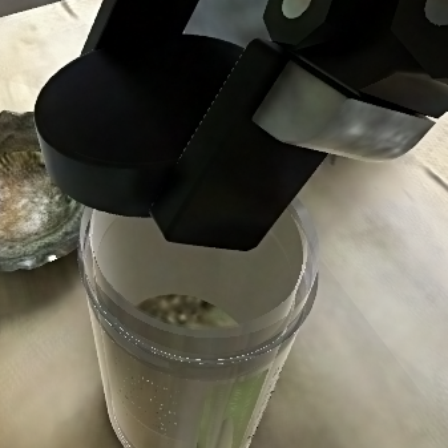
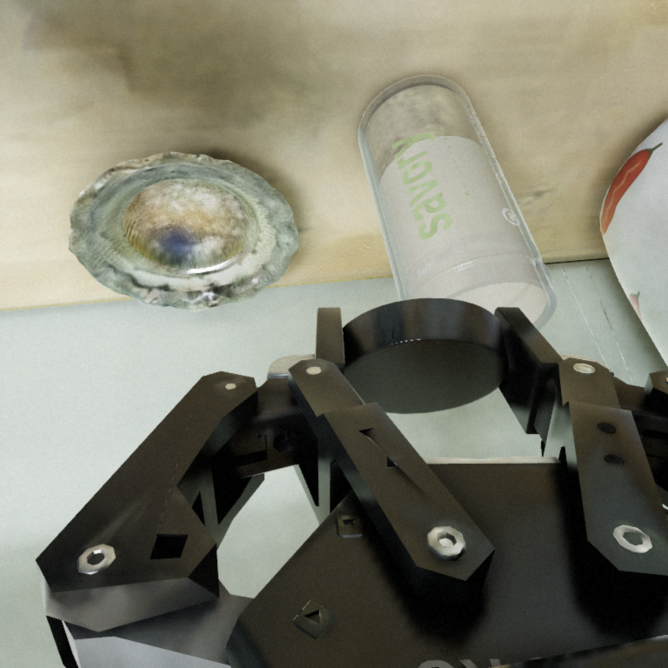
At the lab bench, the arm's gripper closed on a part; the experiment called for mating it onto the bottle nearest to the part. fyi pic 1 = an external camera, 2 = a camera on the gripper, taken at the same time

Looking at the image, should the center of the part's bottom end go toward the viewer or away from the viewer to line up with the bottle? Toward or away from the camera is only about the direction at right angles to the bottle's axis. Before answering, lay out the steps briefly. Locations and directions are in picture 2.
Picture 2: leading end at (416, 344), bottle at (483, 323)
Picture 1: leading end at (152, 136), bottle at (192, 229)
Let g be the gap along the axis, d the offset away from picture 2's camera, and s the offset to the right in picture 2
s ≈ -21.2 mm
In picture 2 it looks -0.5 mm out along the axis: 0.87 g + 0.49 d + 0.03 s = -0.5
In picture 1 it looks 19.8 mm out along the axis: 0.59 g - 0.62 d - 0.52 s = 19.8
Solving: g = 5.3 mm, d = -9.1 mm
=> away
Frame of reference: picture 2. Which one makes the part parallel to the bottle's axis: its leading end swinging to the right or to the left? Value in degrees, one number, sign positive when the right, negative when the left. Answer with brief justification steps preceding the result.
Leading end at (416, 344)
10 mm back along its center line: (420, 373)
If it were straight, that would be at (424, 373)
The difference has a component of 4.3 px to the left
At about 3.42 px/mm, that's 4.3 / 3.42 = 1.3 mm
Its rear end leans asin(1.3 / 10) = 7° that way, so its leading end points to the right
=> -7
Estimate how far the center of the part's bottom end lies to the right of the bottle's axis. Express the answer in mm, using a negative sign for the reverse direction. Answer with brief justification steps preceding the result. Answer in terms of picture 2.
Leading end at (416, 344), bottle at (483, 323)
Gap along the axis ≈ 5.3 mm
Pushed straight on, it lands at (412, 329)
Its miss has a component of 69.3 px to the left
Scale that way ≈ 3.27 px/mm
Offset = 69.3 / 3.27 = 21.2 mm
=> -21.2
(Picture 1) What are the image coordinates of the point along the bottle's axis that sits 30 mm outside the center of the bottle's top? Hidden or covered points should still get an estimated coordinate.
(201, 120)
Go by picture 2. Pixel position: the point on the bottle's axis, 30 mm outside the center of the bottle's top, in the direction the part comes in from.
(514, 410)
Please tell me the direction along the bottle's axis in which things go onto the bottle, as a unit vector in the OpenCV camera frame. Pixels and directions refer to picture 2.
[-0.15, -0.83, 0.53]
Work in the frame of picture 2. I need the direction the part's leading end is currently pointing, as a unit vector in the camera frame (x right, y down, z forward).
[-0.03, -0.86, 0.51]
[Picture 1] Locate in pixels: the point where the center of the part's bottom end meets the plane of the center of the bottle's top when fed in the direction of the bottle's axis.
(152, 152)
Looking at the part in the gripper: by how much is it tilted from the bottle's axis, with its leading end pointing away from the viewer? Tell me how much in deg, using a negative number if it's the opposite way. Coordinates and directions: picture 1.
-5
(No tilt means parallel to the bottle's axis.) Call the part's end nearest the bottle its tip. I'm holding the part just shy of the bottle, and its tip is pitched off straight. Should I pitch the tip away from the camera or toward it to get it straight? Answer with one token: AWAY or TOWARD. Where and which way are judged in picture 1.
AWAY
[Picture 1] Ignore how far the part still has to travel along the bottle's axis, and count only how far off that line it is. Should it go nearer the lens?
Yes
